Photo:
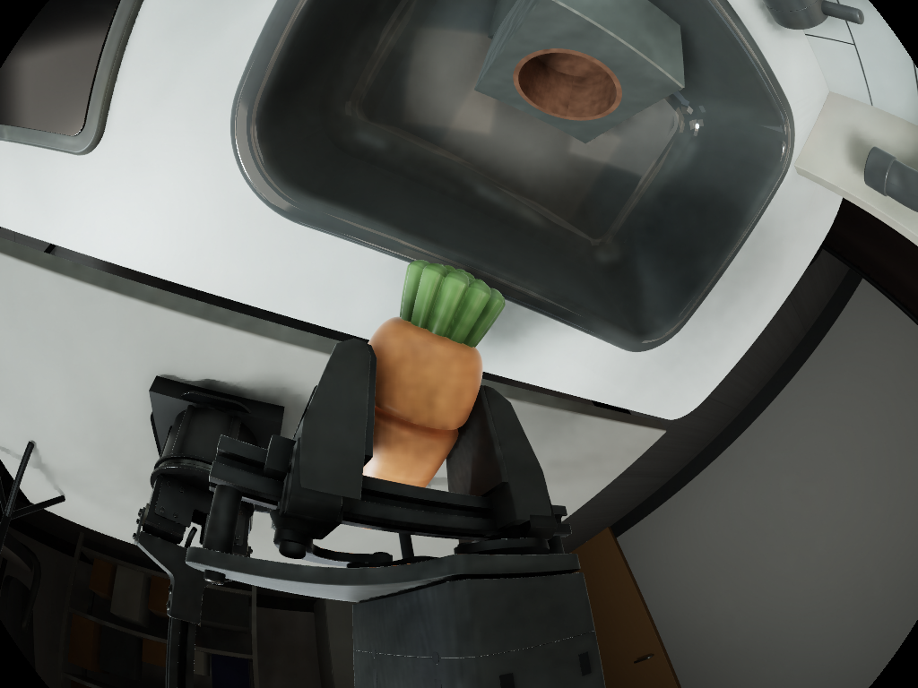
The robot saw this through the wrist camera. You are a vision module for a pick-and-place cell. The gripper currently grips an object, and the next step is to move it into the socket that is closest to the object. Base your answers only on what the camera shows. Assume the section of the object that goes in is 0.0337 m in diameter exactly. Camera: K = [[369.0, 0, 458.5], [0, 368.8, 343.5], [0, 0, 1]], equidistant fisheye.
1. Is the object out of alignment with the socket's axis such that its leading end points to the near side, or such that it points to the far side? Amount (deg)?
Near side, 3°

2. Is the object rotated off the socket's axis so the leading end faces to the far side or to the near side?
Near side

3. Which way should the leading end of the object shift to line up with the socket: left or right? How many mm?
Right, 19 mm

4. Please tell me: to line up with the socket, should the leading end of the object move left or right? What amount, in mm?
Right, 19 mm

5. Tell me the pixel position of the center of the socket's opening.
[567, 87]

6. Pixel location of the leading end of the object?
[463, 269]

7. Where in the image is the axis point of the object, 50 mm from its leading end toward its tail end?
[401, 419]

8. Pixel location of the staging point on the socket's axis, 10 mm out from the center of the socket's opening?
[563, 106]

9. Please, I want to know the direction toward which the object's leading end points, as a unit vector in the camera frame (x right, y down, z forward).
[0.39, -0.92, -0.07]

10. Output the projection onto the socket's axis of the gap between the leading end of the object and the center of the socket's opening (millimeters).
79 mm

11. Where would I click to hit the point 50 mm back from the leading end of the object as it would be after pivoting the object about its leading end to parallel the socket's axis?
[421, 429]

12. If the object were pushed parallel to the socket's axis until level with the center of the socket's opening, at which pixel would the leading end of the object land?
[517, 75]

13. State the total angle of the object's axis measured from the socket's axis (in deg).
9°

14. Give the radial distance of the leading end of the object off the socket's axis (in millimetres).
19 mm
